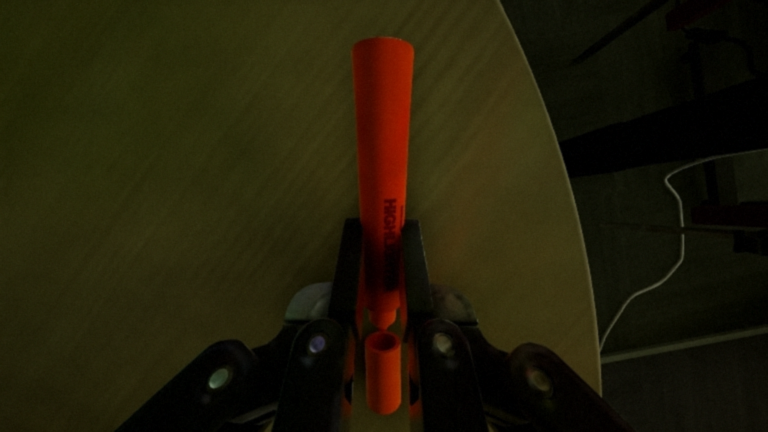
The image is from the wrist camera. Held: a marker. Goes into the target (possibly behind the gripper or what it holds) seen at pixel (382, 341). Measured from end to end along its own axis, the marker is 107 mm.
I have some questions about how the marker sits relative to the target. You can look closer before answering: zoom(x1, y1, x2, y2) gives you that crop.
zoom(310, 250, 450, 390)
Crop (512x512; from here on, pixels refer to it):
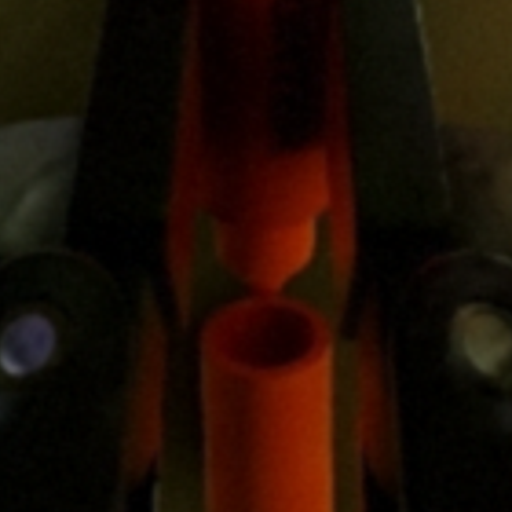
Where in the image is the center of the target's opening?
[265, 334]
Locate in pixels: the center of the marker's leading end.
[264, 301]
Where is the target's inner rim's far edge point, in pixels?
[264, 304]
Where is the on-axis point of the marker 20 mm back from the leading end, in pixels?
[264, 165]
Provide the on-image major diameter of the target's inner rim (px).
99
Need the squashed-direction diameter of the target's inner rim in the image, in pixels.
62
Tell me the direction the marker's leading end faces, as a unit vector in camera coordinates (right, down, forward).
[0.00, 0.95, 0.32]
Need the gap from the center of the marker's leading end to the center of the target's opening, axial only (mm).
4.0
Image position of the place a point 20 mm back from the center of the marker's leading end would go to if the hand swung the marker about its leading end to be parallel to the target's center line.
[260, 141]
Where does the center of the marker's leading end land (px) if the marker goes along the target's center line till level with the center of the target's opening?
[264, 332]
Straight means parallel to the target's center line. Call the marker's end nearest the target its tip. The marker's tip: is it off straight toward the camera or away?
Away, by 15°.
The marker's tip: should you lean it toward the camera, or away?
toward
